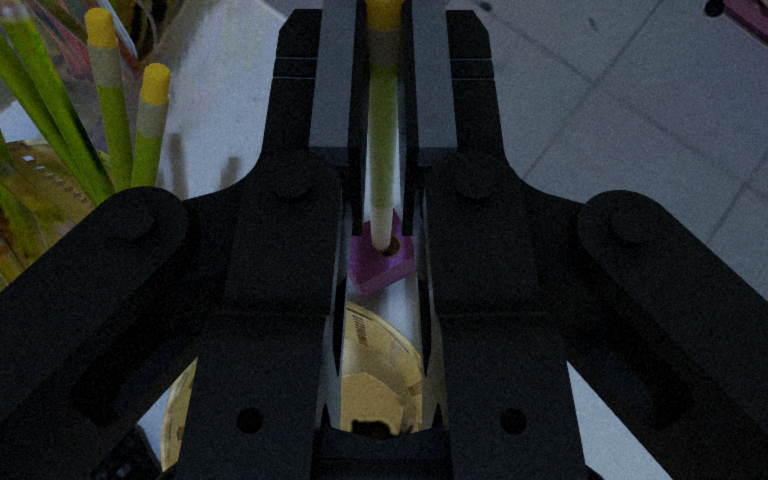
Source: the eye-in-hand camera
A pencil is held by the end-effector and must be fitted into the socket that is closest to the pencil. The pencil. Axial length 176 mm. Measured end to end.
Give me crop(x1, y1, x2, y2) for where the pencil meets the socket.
crop(330, 180, 430, 280)
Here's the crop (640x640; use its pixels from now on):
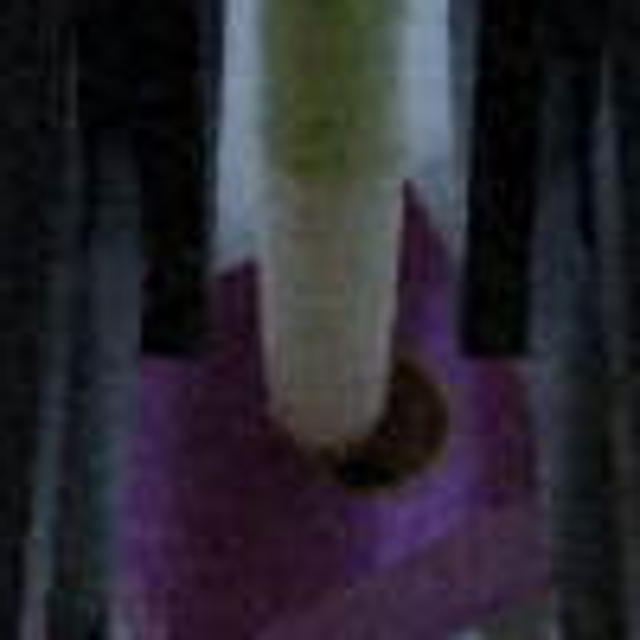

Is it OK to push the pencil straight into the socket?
Not yet. Move the pencil 3.2 mm to the right. Then push it straight in.
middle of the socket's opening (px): (376,421)
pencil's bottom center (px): (326,399)
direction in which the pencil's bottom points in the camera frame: [-0.01, 0.22, 0.98]

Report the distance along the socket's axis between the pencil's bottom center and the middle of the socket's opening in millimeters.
Can't tell exactly from nearly end-on: about 0 to 15 mm. A look from the side would settle it.
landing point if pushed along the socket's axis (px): (326,416)
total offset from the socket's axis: 3.2 mm
